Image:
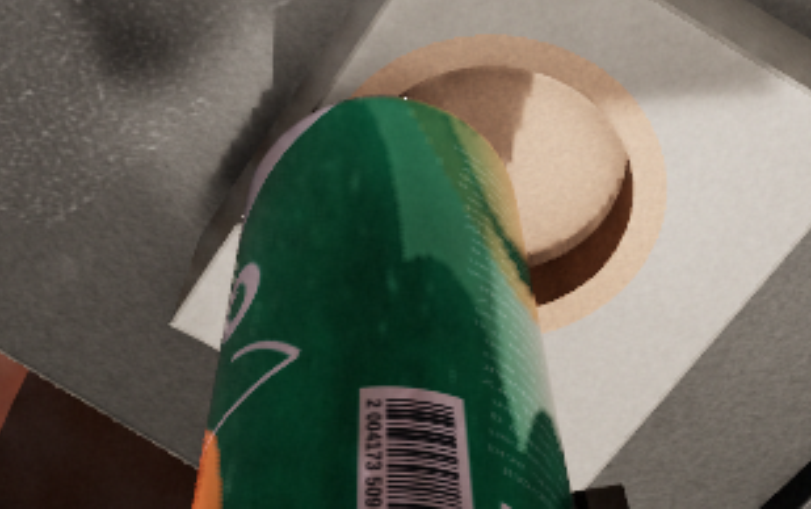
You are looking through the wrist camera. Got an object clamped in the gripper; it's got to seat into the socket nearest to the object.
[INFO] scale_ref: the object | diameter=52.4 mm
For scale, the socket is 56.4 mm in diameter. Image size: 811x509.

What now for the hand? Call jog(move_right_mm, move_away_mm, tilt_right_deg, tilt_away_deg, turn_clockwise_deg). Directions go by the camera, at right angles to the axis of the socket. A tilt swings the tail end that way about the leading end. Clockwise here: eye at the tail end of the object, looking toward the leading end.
jog(21.6, -1.1, -4, 1, 0)
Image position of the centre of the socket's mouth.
(490, 194)
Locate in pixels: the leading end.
(381, 199)
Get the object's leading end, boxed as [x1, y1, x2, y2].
[263, 92, 499, 300]
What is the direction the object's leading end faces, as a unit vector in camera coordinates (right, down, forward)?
[-0.03, -0.35, 0.93]
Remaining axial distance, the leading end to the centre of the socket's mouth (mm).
2.8 mm
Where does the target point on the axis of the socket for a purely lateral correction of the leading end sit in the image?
(491, 201)
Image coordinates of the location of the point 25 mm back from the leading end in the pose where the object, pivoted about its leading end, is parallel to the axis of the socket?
(371, 270)
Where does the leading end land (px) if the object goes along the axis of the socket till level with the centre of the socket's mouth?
(382, 191)
